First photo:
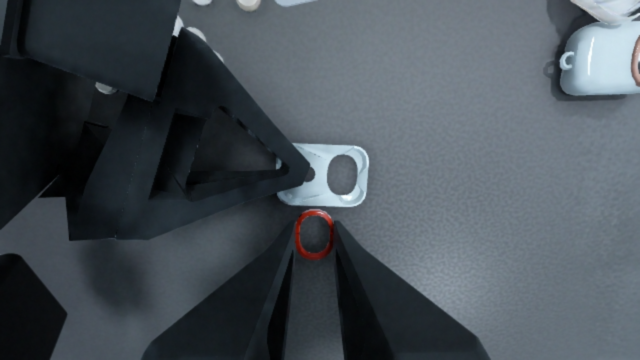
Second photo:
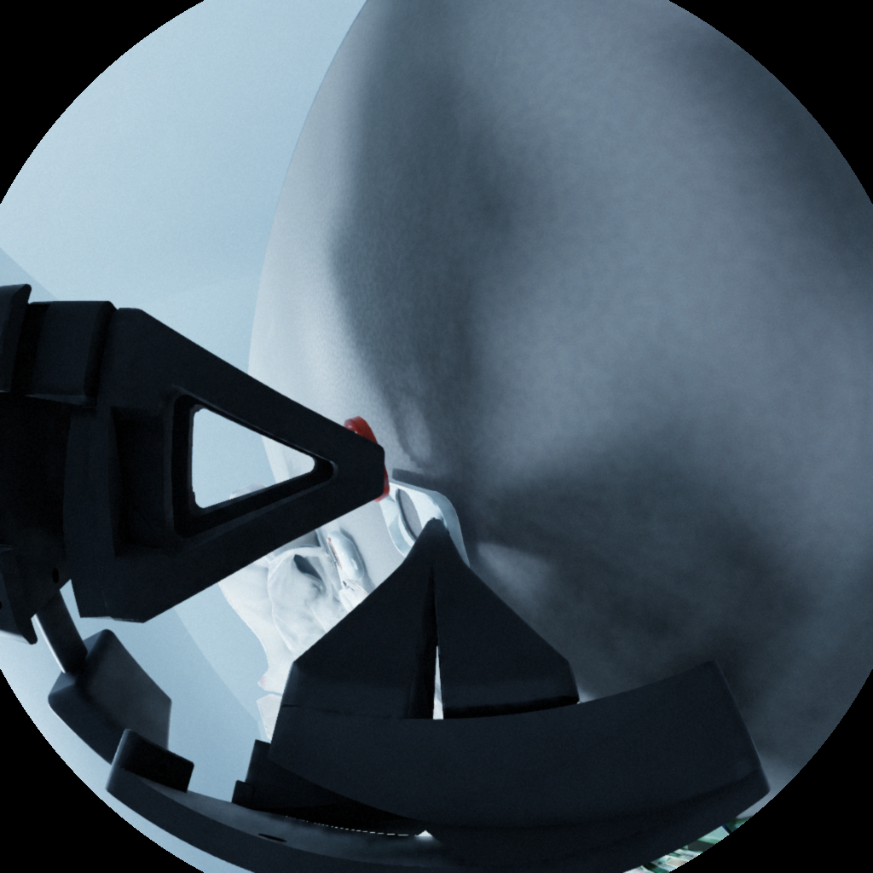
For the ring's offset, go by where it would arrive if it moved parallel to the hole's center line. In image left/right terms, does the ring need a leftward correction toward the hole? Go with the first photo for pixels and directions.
No

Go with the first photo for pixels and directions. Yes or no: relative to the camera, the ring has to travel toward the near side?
Yes
